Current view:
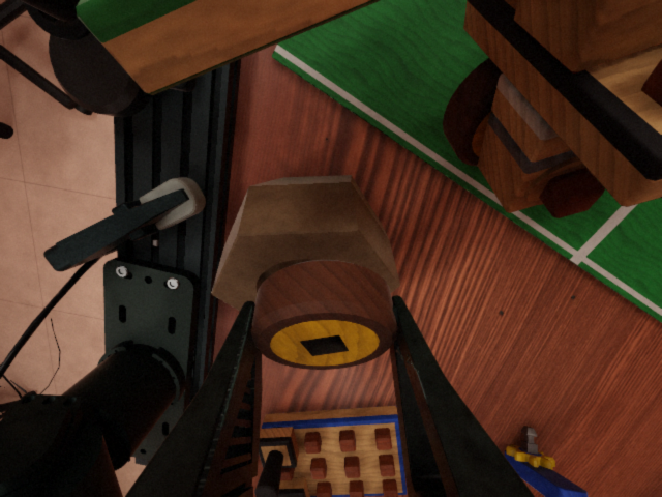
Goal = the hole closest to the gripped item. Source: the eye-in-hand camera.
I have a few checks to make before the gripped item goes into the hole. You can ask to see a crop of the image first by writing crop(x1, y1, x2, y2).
crop(220, 80, 560, 420)
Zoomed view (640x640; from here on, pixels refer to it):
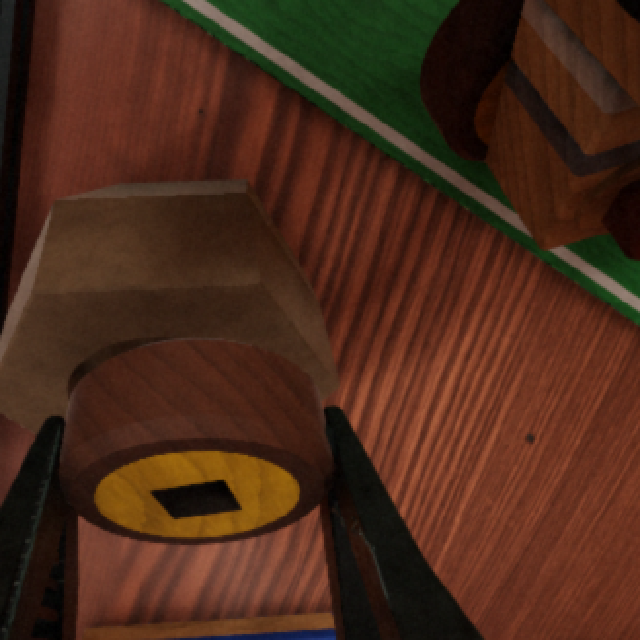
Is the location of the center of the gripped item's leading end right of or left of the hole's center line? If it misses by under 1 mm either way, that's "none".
Right
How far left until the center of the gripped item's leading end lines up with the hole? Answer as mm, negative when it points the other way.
8.0
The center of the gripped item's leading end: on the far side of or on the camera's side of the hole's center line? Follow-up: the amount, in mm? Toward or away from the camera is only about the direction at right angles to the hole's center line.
Camera's side, 32.0 mm
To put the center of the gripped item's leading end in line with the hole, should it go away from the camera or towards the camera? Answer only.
Away
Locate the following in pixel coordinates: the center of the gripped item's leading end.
[195, 408]
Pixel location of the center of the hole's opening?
[162, 396]
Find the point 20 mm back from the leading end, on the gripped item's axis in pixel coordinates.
[197, 499]
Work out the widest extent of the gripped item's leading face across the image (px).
238 px
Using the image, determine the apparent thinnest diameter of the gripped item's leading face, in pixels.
129 px
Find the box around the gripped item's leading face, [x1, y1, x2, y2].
[75, 333, 313, 462]
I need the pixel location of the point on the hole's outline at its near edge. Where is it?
[159, 336]
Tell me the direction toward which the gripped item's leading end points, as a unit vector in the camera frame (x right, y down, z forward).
[-0.03, -0.75, 0.66]
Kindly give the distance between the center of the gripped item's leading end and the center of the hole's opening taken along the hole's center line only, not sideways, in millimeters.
24.4 mm
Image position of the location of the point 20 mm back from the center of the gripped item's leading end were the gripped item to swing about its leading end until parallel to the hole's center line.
[198, 499]
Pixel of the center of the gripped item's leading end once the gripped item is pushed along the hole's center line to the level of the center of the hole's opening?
[192, 321]
